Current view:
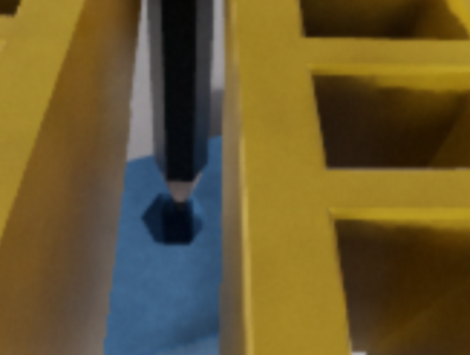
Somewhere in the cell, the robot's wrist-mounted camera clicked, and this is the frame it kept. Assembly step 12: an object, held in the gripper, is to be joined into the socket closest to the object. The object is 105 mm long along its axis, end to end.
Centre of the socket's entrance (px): (174, 218)
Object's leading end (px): (180, 208)
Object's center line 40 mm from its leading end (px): (180, 29)
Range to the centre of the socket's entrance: 12.5 cm
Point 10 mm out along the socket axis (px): (173, 188)
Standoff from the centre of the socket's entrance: 2 mm
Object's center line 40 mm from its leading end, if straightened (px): (175, 47)
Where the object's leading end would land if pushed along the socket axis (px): (180, 215)

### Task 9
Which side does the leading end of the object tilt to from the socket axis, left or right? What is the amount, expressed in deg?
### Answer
Left, 1 deg

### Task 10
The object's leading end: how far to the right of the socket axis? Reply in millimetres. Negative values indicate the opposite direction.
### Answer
+1

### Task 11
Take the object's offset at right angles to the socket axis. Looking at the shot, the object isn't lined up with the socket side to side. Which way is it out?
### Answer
Right

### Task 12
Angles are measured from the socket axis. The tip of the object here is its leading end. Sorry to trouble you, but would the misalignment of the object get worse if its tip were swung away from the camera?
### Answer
No

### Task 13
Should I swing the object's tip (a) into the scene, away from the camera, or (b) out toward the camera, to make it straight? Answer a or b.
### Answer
a
